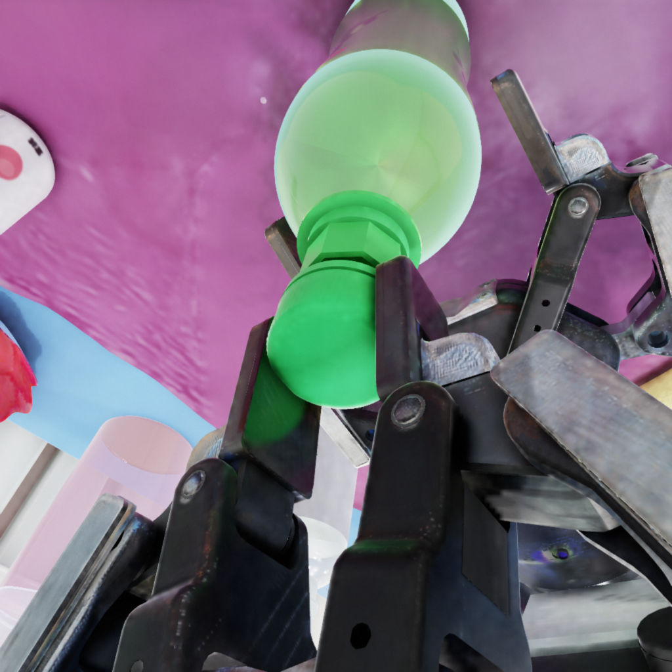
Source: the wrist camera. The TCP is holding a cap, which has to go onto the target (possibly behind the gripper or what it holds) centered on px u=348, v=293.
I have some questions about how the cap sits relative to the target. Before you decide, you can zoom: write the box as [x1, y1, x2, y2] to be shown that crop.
[220, 240, 450, 470]
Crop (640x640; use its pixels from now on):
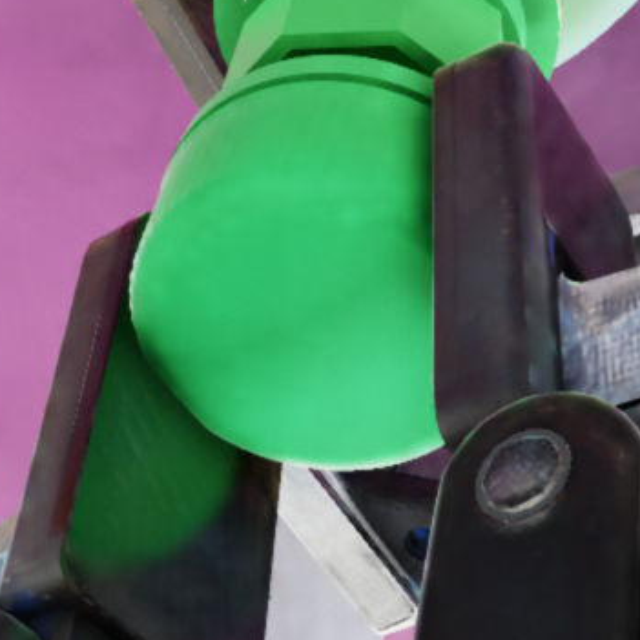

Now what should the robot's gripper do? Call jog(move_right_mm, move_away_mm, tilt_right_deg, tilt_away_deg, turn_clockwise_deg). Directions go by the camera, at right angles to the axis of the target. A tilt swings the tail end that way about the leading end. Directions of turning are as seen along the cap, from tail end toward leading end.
jog(-0.2, -2.6, 1, 5, 0)
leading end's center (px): (346, 212)
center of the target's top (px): (358, 147)
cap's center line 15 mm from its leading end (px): (319, 330)
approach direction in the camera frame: [0.15, -0.68, 0.72]
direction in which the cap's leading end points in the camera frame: [0.15, -0.61, 0.78]

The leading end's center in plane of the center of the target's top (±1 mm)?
no
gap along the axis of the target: 5 mm
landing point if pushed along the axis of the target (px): (354, 172)
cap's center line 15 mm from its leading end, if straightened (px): (318, 343)
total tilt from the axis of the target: 5°
